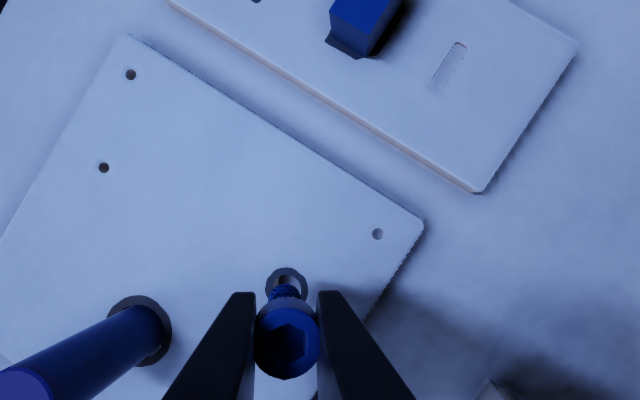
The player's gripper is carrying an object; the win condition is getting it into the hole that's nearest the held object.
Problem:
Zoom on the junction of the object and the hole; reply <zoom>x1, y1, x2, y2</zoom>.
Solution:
<zoom>200, 210, 340, 350</zoom>
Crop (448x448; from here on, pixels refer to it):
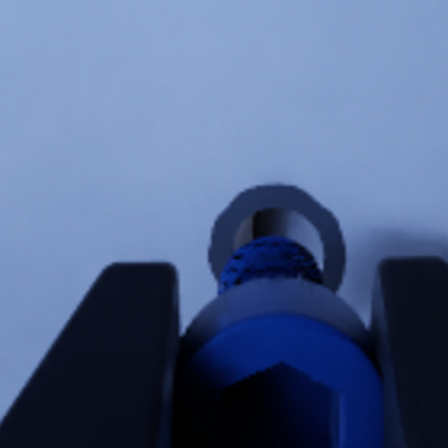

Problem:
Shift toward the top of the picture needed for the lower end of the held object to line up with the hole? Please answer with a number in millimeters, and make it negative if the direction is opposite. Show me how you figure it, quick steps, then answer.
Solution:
Leading end at [271, 285], hole at [277, 254]
Gap along the axis ≈ 17.8 mm
Pushed straight in, it lands at [306, 231]
Its miss has a component of 23.2 px toward the top of the picture
Scale that way ≈ 10.65 px/mm
Offset = 23.2 / 10.65 = 2.2 mm
So: -2.2

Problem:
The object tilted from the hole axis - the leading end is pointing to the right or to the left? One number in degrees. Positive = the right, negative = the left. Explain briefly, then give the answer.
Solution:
Leading end at [271, 285]
20 mm back along its center line: [275, 375]
If it were straight, that would be at [210, 377]
The difference has a component of 63.8 px to the right
At about 16.09 px/mm, that's 63.8 / 16.09 = 4.0 mm
Its back end leans asin(4.0 / 20) = 12° that way, so its leading end points to the left
So: -12

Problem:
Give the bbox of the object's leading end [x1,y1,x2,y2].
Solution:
[219, 234, 322, 336]

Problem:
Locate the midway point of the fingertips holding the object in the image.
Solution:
[258, 315]

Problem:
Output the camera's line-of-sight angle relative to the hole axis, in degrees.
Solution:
18

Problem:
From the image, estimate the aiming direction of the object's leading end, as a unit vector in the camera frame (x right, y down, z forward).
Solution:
[-0.11, -0.01, 0.99]

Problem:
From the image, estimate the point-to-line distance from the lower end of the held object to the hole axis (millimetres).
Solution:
3.5
